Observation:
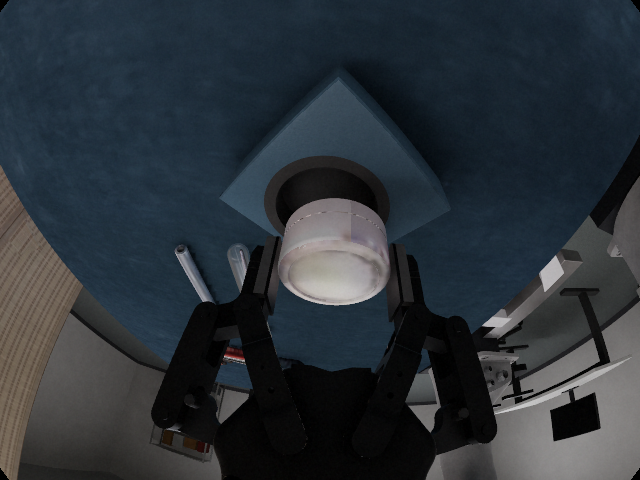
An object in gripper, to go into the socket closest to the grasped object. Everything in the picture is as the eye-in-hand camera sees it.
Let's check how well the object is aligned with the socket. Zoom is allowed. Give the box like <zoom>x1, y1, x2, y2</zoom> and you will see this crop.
<zoom>220, 110, 440, 330</zoom>
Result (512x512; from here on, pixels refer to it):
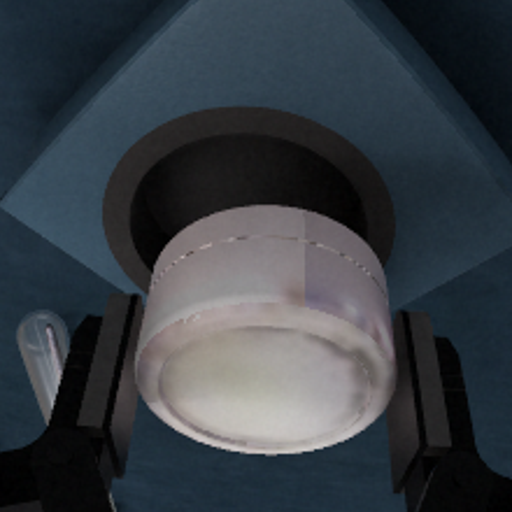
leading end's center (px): [268, 292]
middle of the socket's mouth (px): [247, 235]
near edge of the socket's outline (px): [253, 133]
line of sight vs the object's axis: 47°
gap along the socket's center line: 14.9 mm
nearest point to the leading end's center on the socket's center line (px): [243, 274]
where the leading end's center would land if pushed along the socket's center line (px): [271, 252]
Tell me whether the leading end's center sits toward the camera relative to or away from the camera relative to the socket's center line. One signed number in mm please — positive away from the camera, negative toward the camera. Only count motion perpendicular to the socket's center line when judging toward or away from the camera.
+5.6
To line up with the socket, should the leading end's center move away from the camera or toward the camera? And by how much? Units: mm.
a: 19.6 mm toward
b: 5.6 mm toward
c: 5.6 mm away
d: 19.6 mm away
b
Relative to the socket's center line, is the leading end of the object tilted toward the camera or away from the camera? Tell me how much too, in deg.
0°
